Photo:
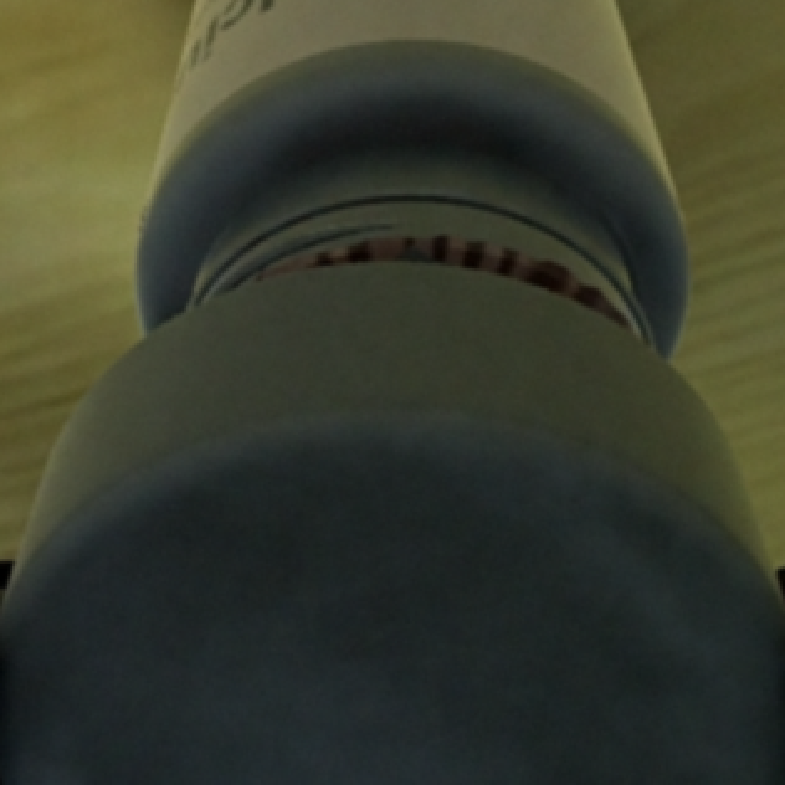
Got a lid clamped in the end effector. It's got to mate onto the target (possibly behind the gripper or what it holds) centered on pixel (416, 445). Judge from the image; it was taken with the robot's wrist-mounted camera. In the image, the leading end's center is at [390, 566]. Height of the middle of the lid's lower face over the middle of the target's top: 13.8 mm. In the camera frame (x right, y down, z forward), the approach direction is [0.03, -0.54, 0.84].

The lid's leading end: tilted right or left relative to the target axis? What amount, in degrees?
0 degrees
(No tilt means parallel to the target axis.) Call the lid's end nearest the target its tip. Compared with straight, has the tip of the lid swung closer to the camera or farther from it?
farther
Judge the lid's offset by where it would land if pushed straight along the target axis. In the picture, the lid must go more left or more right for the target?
More right
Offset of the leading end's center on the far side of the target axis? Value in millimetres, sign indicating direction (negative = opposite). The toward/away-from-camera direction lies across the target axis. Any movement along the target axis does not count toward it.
-1.8
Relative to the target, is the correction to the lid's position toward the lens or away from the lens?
Away from the lens
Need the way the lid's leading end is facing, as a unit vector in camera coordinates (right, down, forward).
[0.03, -0.44, 0.90]
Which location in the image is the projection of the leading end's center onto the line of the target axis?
[421, 583]
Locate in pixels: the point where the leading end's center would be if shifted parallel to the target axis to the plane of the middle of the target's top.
[389, 429]
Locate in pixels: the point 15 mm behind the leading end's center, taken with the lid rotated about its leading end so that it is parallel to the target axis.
[392, 757]
